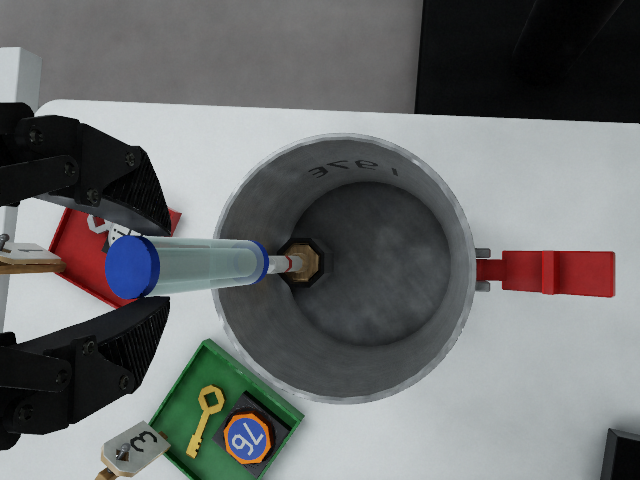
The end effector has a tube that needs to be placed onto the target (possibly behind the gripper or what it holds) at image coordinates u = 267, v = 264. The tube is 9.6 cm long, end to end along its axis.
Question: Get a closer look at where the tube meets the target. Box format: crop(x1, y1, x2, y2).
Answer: crop(180, 210, 290, 320)
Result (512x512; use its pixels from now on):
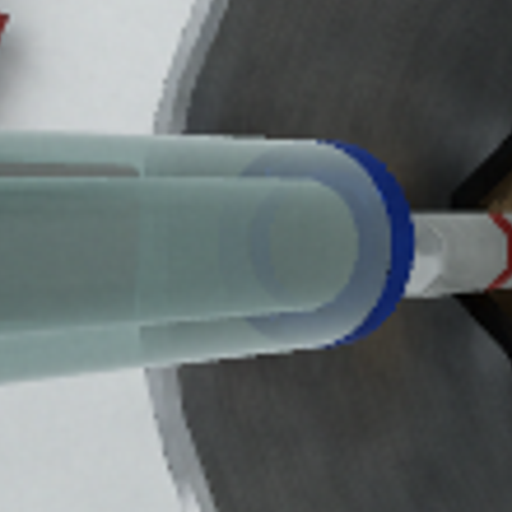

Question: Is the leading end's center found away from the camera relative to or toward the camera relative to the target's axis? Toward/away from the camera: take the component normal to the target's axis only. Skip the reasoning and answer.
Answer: away

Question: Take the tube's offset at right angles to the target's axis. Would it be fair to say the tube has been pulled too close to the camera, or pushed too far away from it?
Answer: pushed

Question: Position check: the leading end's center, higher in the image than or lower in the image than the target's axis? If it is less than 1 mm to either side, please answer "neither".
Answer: higher

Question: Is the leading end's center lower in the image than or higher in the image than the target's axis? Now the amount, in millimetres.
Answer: 2.1 mm higher

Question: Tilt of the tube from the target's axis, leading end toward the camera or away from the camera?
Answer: toward

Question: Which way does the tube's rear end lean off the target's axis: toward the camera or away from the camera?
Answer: away
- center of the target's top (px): (405, 254)
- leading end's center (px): (327, 243)
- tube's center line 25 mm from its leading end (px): (216, 247)
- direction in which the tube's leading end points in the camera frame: [0.41, 0.02, 0.91]
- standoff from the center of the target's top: 14.2 mm
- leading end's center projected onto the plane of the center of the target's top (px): (365, 241)
